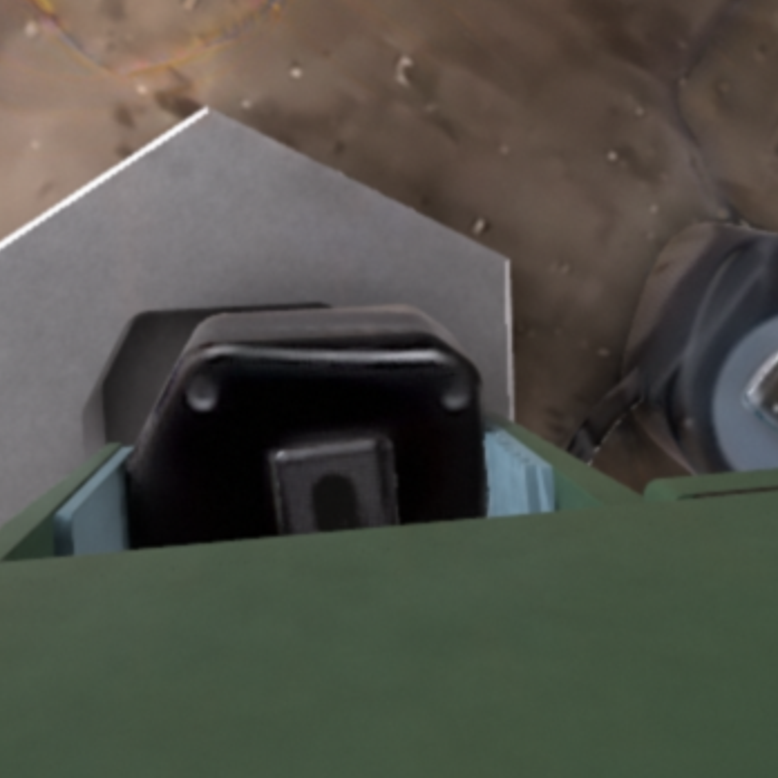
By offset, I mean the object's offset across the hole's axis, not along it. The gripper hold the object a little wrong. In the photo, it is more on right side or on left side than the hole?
Right side
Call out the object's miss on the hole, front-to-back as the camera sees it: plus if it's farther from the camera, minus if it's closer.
-5 mm
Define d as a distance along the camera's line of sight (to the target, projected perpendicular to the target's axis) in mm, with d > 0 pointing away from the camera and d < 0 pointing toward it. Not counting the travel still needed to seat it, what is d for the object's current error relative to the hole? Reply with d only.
-5
